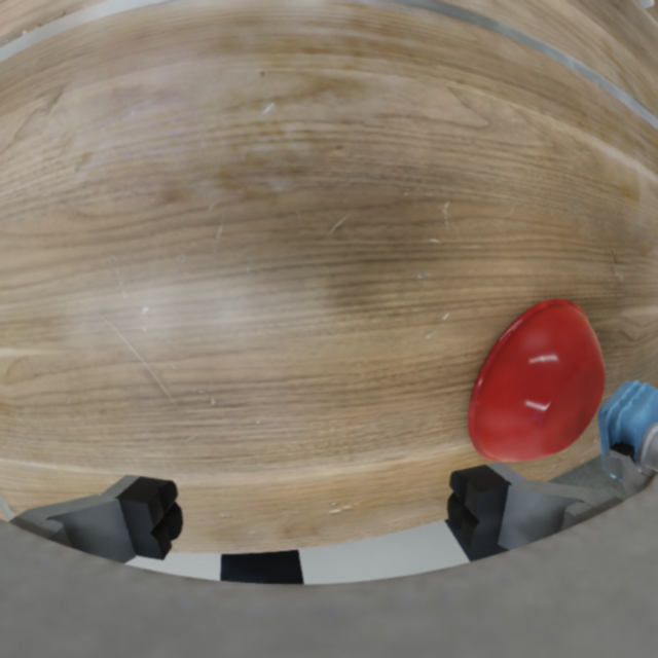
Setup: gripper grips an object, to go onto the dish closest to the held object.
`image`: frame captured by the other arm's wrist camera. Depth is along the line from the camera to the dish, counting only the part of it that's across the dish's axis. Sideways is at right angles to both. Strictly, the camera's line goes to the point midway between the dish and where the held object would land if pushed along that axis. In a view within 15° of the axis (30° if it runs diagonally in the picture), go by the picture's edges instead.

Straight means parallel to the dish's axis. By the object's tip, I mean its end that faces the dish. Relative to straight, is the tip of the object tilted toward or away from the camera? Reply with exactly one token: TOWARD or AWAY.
AWAY

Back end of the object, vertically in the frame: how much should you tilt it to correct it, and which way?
10°, down

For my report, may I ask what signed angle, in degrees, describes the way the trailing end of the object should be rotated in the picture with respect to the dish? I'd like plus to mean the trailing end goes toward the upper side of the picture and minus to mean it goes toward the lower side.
-10°

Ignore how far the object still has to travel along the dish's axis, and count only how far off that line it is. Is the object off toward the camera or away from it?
toward

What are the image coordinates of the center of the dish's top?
(576, 409)

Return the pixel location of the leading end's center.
(614, 425)

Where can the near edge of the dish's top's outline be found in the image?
(553, 396)

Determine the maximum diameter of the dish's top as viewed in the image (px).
106 px

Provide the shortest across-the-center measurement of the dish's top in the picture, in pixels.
46 px

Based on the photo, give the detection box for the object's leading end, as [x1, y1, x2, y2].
[594, 377, 630, 470]

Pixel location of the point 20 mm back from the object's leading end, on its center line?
(634, 432)

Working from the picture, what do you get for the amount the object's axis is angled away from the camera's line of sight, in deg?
60 degrees

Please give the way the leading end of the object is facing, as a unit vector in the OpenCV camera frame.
[-0.11, -0.05, 0.99]

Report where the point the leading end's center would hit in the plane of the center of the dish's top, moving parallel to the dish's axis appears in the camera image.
(577, 401)

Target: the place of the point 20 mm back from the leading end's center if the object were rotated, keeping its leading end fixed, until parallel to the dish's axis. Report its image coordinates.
(633, 438)
